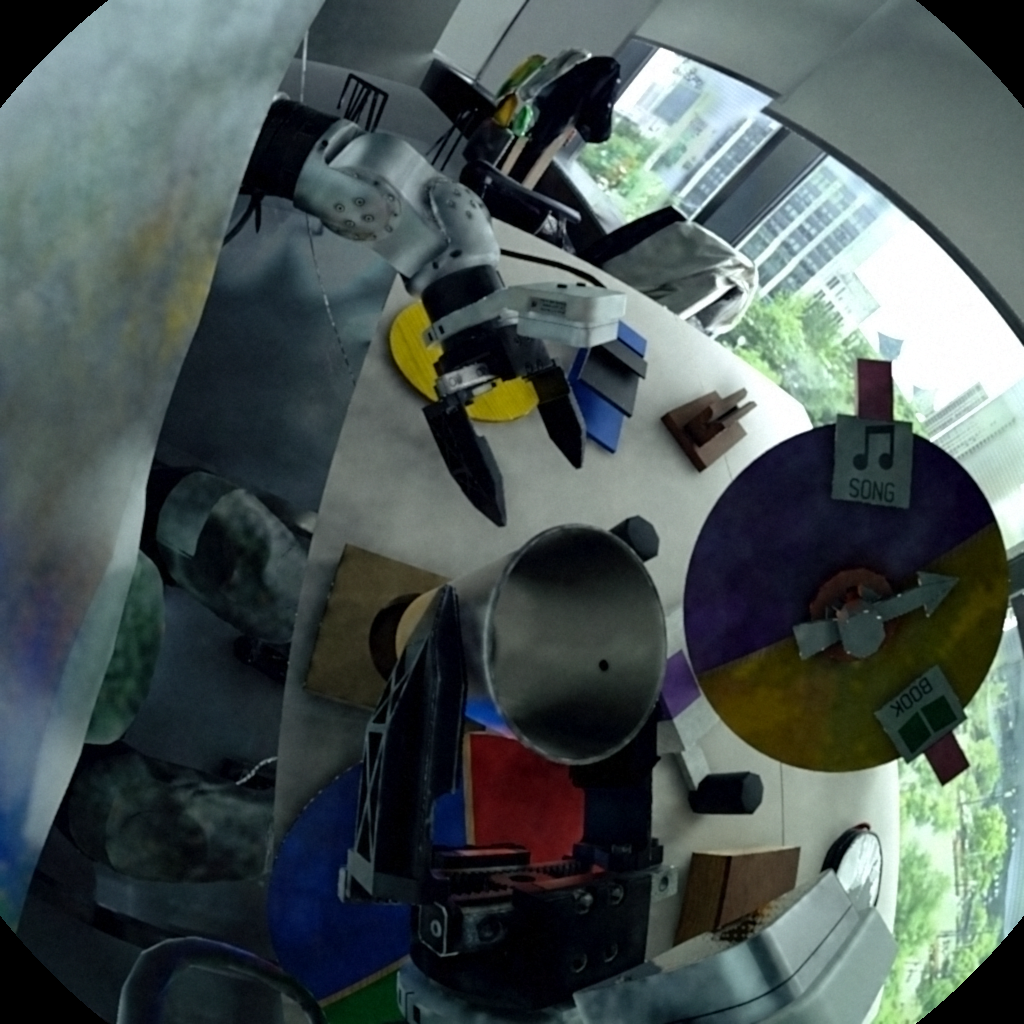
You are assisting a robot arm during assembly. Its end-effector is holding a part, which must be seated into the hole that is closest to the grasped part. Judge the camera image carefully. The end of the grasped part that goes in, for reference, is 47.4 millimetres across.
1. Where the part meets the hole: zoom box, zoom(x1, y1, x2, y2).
zoom(280, 430, 660, 810)
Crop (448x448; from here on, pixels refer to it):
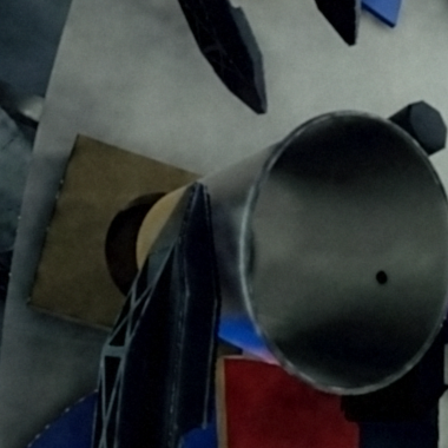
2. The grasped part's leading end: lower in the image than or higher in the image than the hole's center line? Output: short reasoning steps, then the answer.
Leading end at x=198, y=252, hole at x=166, y=252
Gap along the axis ≈ 38.5 mm
Pushed straight in, it lands at x=165, y=269
Its miss has a component of 16.9 px down in the image
Scale that way ≈ 2.4 px/mm
Offset = 16.9 / 2.4 = 7.0 mm
So: lower
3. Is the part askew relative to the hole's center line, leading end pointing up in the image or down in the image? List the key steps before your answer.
Leading end at x=198, y=252
50 mm back along its center line: x=282, y=253
If it were straight, that would be at x=264, y=216
The difference has a component of 33.6 px down in the image
At about 3.75 px/mm, that's 33.6 / 3.75 = 9.0 mm
Its rear end leans asin(9.0 / 50) = 10° that way, so its leading end points up in the image
So: up
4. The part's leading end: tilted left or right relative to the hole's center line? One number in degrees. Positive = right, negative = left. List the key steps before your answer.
Leading end at x=198, y=252
50 mm back along its center line: x=282, y=253
If it were straight, that would be at x=264, y=216
The difference has a component of 20.1 px right
At about 3.51 px/mm, that's 20.1 / 3.51 = 5.7 mm
Its rear end leans asin(5.7 / 50) = 7° that way, so its leading end points left
So: -7
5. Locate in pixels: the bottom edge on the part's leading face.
x=190, y=317
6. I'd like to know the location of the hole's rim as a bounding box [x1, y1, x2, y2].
[104, 192, 224, 314]
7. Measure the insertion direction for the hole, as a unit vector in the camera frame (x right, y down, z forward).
[-0.46, 0.44, 0.77]
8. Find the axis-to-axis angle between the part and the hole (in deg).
12°
